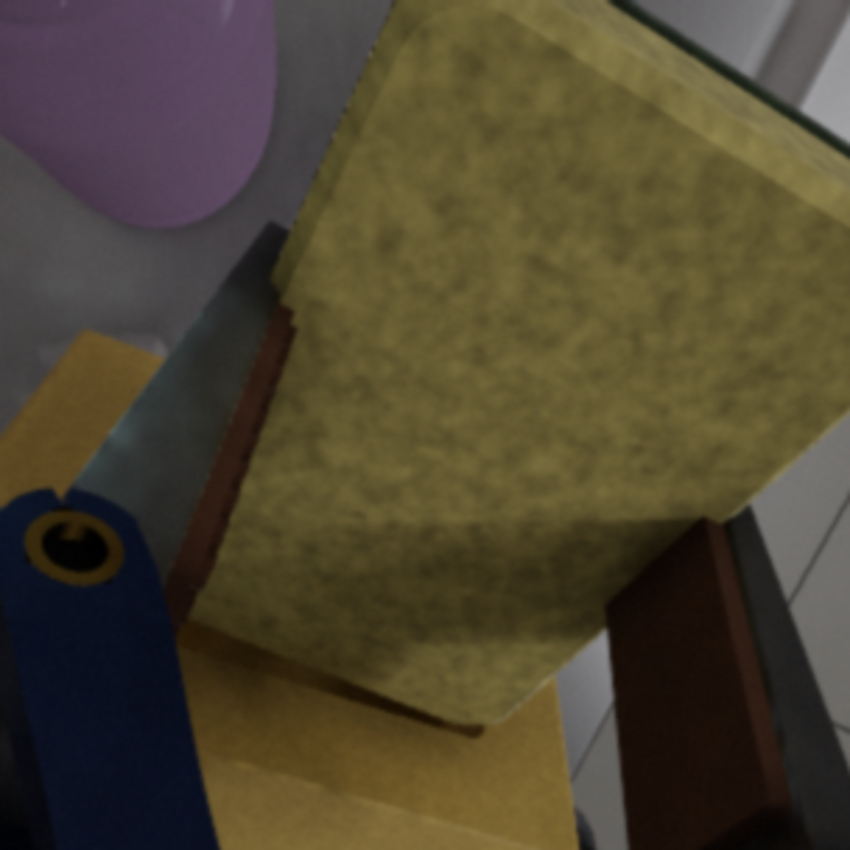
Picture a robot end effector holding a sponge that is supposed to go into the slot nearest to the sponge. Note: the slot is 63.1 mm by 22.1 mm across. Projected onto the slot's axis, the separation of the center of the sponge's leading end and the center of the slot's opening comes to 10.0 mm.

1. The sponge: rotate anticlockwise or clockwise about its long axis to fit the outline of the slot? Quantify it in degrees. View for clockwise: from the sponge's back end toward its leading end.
anticlockwise, 1 degree

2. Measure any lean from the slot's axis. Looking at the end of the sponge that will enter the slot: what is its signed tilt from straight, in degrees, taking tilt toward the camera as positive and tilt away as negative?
-9°

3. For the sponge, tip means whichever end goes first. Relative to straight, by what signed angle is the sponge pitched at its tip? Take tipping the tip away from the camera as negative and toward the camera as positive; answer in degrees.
-9°

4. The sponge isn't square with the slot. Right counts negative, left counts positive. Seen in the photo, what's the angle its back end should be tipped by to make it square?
7°

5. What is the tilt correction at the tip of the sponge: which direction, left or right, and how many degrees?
Right, 7°

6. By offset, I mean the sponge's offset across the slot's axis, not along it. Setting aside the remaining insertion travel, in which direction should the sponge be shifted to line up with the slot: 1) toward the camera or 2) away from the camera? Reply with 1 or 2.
2
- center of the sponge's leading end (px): (327, 625)
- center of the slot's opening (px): (319, 642)
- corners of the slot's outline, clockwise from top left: (159, 546), (480, 653), (485, 742), (124, 629)
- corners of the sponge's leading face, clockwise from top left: (181, 513), (481, 641), (473, 736), (142, 606)
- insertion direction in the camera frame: [-0.39, 0.74, 0.55]
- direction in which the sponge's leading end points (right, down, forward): [-0.45, 0.59, 0.67]
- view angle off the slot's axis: 48 degrees
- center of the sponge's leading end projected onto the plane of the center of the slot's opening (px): (307, 665)
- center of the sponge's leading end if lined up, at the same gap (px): (339, 602)
